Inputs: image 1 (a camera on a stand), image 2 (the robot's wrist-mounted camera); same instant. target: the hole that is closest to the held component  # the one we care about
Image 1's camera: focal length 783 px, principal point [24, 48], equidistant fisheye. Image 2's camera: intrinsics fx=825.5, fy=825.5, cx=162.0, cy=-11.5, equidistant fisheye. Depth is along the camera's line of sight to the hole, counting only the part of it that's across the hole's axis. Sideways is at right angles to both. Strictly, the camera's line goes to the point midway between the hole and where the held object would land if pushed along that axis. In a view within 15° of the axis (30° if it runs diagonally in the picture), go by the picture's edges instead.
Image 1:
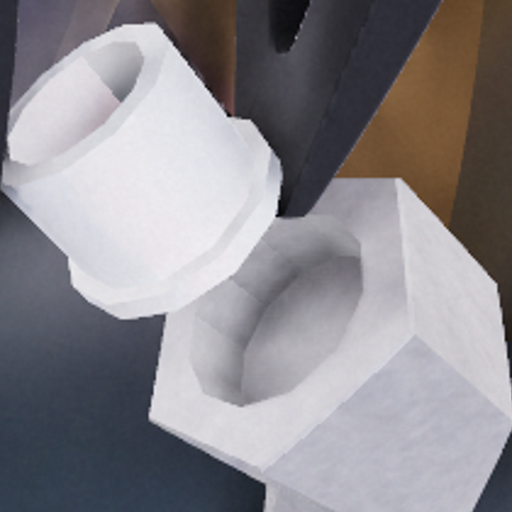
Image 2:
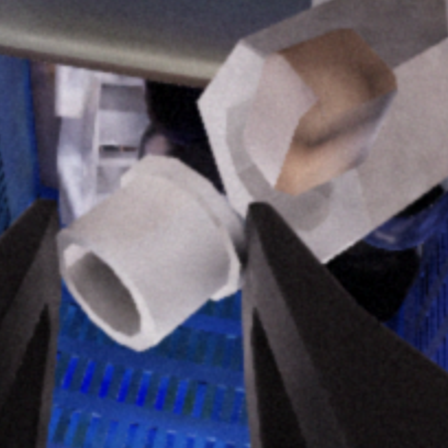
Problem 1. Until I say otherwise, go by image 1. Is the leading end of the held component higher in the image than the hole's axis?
yes
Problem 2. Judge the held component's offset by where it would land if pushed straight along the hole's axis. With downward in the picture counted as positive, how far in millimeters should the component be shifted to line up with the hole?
+1.1 mm
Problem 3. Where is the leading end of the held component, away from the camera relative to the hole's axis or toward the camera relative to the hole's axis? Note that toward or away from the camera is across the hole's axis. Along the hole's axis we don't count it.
toward
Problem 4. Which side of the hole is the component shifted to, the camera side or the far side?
The camera side, 1.7 mm.
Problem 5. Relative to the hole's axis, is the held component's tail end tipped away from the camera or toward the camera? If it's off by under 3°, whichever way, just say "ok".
toward
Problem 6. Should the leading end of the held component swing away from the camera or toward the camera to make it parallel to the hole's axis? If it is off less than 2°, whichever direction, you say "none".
toward
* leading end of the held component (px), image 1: [177, 219]
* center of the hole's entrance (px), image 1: [271, 305]
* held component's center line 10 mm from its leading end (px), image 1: [120, 153]
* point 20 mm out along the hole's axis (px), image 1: [152, 214]
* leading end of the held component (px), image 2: [188, 224]
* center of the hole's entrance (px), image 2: [275, 161]
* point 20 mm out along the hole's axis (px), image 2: [173, 217]
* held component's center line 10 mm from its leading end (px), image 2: [139, 262]
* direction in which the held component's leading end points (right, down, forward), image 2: [0.70, -0.38, 0.61]
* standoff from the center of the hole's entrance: 18.3 mm
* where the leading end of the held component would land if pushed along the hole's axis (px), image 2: [281, 173]
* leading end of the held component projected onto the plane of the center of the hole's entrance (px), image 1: [285, 303]
